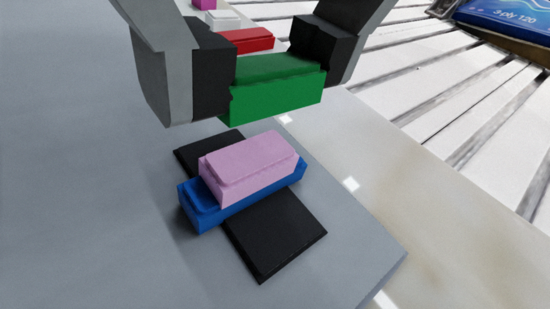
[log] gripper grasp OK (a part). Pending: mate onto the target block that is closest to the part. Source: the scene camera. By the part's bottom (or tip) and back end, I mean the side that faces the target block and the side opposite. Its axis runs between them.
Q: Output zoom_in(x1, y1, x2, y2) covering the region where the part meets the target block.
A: zoom_in(150, 30, 340, 220)
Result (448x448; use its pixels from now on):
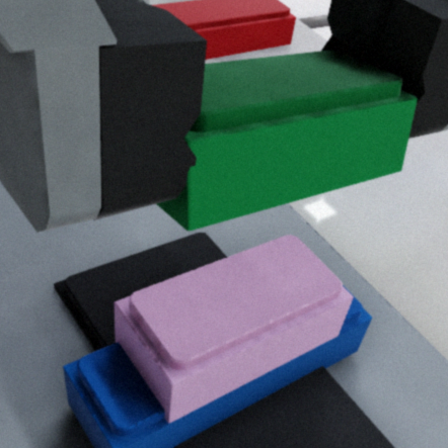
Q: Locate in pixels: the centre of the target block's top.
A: [242, 290]
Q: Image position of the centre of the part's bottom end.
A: [268, 170]
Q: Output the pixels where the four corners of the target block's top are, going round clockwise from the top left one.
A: [123, 293], [293, 230], [349, 287], [176, 366]
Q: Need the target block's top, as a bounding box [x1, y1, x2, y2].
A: [123, 230, 349, 366]
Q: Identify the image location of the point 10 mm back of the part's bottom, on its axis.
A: [274, 89]
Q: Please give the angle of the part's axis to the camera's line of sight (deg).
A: 65 deg
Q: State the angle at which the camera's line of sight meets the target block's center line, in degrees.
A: 43 deg
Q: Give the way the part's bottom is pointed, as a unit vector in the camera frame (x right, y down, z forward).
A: [-0.10, 0.81, 0.58]
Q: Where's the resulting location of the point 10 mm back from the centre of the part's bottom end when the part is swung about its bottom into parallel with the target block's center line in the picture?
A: [282, 98]
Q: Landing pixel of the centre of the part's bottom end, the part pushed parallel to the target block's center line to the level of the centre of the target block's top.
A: [246, 278]
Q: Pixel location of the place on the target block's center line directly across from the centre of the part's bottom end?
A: [263, 181]
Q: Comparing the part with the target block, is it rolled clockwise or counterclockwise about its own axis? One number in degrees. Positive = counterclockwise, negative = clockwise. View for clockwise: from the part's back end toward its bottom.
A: -1
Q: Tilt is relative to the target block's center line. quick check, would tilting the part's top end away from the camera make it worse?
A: yes
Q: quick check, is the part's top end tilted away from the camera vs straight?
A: yes
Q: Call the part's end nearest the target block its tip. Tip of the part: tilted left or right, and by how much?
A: Right by 6°
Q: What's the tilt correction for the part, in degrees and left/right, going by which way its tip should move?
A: 6° left
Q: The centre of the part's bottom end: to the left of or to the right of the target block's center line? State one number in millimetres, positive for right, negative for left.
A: 0.2
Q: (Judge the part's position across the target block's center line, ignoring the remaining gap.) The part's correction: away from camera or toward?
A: Toward the camera.
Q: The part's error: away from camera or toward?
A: Away from the camera.
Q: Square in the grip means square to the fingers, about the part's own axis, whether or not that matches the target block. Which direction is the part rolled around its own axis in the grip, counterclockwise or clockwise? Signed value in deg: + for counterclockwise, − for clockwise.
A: -1
